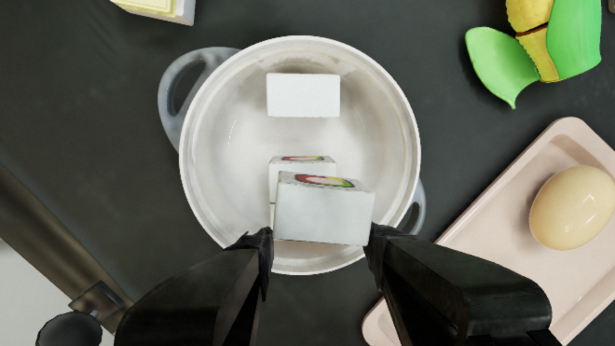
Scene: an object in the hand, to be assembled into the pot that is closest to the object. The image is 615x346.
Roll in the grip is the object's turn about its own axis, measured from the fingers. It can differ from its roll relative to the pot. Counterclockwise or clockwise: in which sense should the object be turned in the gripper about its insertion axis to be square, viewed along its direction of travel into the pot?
Counterclockwise
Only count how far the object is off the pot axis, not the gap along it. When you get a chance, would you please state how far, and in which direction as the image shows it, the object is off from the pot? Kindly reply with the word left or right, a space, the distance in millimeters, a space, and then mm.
right 5 mm
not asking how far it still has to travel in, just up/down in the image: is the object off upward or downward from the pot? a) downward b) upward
a
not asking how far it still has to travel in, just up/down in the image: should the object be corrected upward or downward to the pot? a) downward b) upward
b
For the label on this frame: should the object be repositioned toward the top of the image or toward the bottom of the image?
Top
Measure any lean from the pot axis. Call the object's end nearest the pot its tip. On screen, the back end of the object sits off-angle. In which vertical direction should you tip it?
Down
